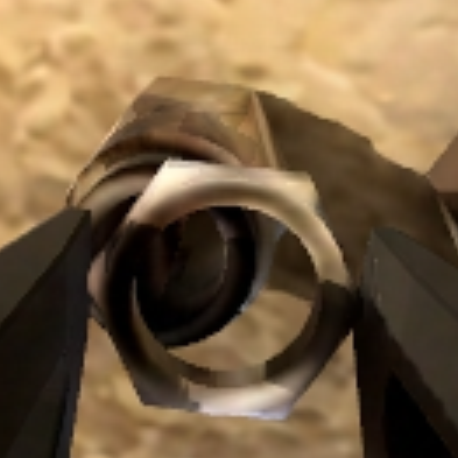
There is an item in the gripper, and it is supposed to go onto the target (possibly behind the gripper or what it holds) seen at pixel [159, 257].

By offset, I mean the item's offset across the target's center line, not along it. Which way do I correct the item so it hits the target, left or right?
left
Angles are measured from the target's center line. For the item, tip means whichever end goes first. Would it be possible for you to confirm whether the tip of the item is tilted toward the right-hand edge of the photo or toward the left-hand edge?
It is tilted toward the left-hand edge.
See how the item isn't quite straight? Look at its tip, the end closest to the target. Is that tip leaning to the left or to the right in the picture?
Left
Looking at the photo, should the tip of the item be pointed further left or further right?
It should be pointed further right.
